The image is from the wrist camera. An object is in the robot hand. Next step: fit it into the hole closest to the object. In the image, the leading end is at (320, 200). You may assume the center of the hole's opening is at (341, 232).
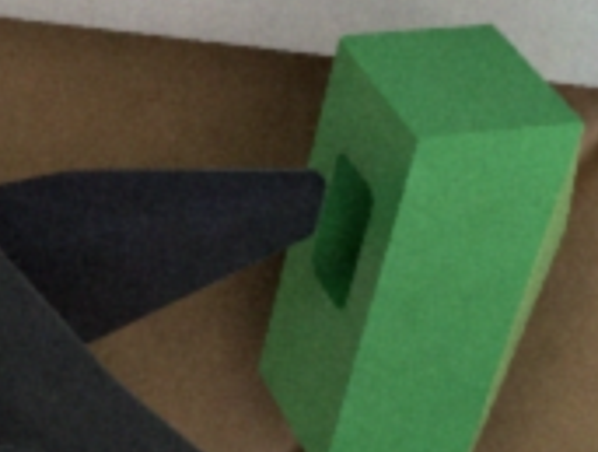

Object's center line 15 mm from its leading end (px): (184, 233)
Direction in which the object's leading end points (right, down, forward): [0.95, -0.21, 0.25]
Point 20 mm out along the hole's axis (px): (161, 252)
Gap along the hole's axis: 2.7 mm
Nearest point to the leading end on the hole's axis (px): (317, 235)
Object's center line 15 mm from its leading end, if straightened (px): (184, 214)
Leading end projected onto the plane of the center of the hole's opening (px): (344, 197)
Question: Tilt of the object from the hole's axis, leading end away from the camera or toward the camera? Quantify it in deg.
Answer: Toward, 3.6°
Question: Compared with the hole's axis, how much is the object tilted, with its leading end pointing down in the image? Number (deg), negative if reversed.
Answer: -7.1
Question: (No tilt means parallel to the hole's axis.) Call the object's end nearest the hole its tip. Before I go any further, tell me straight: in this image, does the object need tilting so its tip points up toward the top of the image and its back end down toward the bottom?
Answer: No
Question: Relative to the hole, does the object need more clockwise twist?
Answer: No.
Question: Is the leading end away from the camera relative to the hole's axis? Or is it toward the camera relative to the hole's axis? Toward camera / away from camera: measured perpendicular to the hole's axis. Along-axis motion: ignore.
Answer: Toward
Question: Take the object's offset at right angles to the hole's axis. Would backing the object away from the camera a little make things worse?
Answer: No
